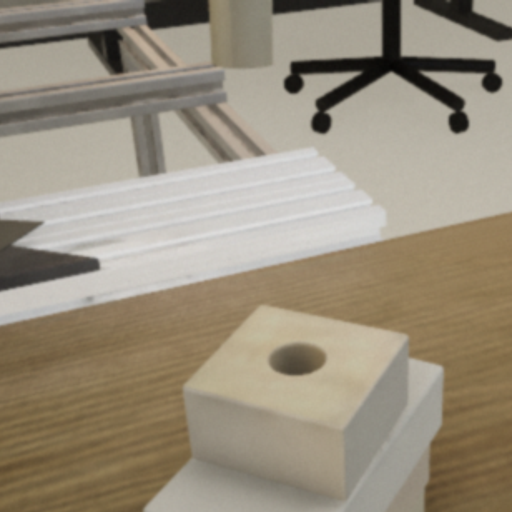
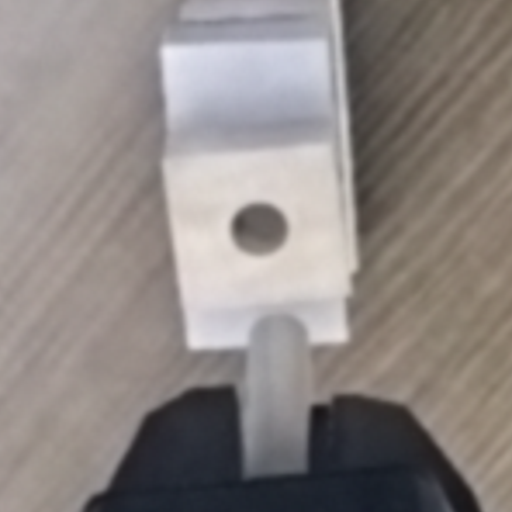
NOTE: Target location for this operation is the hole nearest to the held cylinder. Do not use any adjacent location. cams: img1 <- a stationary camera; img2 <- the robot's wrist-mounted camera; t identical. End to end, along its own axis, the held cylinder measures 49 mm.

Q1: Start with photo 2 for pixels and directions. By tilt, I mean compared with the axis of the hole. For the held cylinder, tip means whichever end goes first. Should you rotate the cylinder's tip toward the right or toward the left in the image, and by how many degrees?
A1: Toward the right, 2°
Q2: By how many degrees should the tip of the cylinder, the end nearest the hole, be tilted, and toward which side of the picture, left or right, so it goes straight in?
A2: 2° to the right
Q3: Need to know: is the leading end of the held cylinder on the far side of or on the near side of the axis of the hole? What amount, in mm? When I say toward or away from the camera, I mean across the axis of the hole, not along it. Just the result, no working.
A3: near side, 4 mm
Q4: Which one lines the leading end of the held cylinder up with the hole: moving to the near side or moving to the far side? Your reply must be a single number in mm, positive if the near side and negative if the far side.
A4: -4
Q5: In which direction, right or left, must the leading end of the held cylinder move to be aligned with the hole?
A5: left
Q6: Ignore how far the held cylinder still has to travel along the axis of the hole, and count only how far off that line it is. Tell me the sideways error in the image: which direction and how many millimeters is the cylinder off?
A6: Right, 3 mm
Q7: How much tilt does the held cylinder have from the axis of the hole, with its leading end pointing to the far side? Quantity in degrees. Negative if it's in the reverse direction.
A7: -7
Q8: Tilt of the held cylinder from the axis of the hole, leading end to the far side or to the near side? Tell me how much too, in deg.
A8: near side, 7 deg
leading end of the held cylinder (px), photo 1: x=242, y=63
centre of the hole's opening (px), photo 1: x=297, y=358
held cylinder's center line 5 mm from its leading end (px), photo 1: x=241, y=27
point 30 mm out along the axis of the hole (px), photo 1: x=287, y=196
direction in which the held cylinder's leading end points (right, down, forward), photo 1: [-0.01, 0.92, 0.39]
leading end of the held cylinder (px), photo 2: x=278, y=339
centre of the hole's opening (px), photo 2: x=259, y=230
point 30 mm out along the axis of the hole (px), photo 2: x=255, y=301
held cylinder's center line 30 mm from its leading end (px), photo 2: x=283, y=468
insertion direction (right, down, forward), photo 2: [0.10, -0.29, 0.95]
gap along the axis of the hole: 51 mm
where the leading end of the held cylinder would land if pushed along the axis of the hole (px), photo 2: x=280, y=209
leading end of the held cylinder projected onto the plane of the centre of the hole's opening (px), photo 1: x=267, y=363
